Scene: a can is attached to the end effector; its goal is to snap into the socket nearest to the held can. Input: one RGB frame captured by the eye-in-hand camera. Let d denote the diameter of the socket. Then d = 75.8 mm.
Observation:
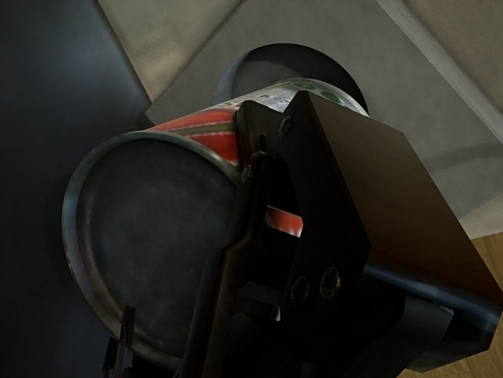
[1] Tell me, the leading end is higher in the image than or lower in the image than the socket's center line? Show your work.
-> Leading end at x=302, y=161, socket at x=287, y=126
Gap along the axis ≈ 8.1 mm
Pushed straight in, it lands at x=307, y=154
Its miss has a component of 25.5 px toward the bottom of the picture
Scale that way ≈ 2.02 px/mm
Offset = 25.5 / 2.02 = 12.6 mm
Answer: Lower
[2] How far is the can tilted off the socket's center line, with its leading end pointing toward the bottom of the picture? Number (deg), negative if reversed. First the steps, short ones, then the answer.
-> Leading end at x=302, y=161
50 mm back along its center line: x=255, y=194
If it were straight, that would be at x=268, y=210
The difference has a component of 13.7 px toward the top of the picture
At about 2.33 px/mm, that's 13.7 / 2.33 = 5.9 mm
Its tail end leans asin(5.9 / 50) = 7° that way, so its leading end points toward the bottom of the picture
Answer: 7
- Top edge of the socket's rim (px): x=289, y=43
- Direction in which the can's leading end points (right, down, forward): [0.43, -0.29, 0.85]
